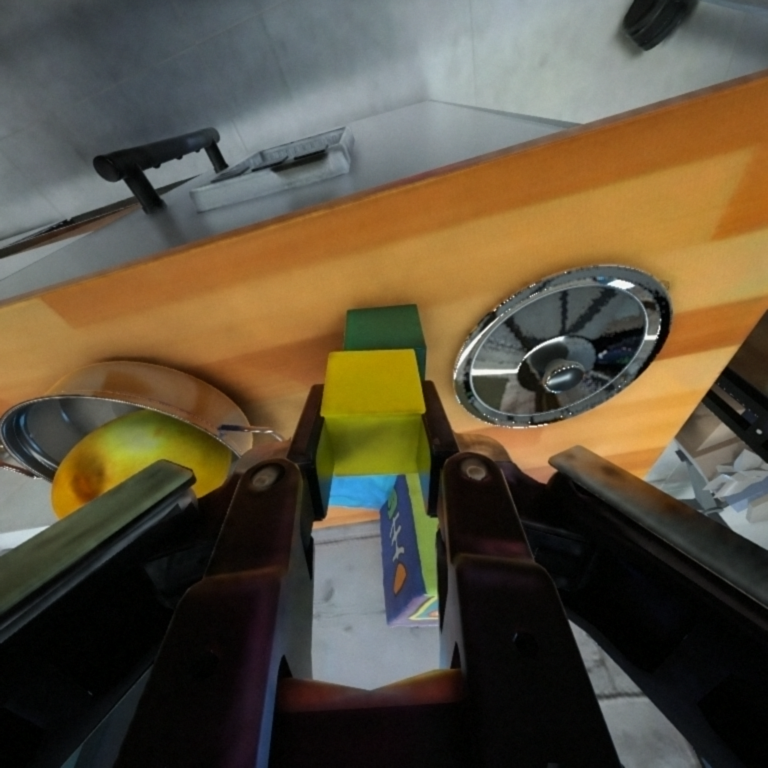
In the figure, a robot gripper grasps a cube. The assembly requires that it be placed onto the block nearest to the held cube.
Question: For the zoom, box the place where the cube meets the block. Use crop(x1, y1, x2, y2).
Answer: crop(270, 300, 460, 490)
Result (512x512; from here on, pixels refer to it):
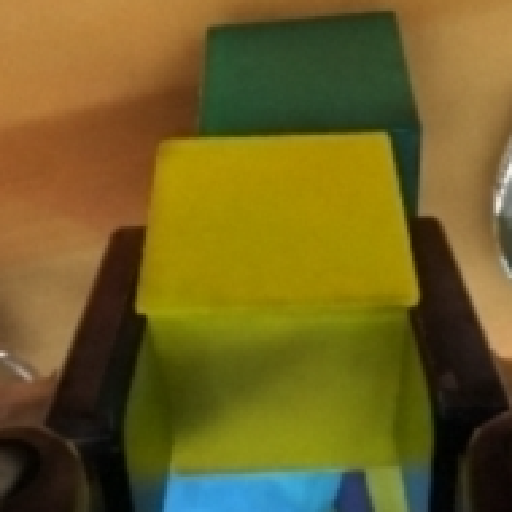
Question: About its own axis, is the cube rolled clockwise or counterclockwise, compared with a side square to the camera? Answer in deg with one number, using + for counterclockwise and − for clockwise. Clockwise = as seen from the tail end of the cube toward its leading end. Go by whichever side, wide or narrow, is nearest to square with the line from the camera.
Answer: +1.2
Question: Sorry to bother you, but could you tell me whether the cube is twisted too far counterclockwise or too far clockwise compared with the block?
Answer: Clockwise
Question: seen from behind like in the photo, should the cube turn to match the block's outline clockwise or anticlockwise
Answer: anticlockwise
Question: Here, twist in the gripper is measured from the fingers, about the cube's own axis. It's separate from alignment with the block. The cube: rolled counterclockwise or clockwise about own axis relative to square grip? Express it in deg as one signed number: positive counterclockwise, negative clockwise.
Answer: +0.1
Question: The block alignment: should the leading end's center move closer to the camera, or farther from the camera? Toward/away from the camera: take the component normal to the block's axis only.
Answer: Farther
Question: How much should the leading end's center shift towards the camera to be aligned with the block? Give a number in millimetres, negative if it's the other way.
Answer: -1
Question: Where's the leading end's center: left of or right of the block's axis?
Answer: Left
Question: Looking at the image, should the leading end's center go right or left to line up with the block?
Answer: Right
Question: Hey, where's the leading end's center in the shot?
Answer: x=278, y=224
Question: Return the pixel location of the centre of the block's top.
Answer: x=314, y=219
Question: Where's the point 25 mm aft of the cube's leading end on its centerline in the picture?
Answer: x=282, y=373
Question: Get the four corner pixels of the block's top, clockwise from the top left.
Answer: x=192, y=142, x=425, y=125, x=416, y=284, x=222, y=298
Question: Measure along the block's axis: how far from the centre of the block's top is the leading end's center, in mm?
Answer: 1 mm
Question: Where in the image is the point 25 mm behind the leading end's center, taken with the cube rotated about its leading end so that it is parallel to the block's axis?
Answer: x=283, y=375
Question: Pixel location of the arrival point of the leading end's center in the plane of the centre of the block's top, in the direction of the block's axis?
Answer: x=278, y=217
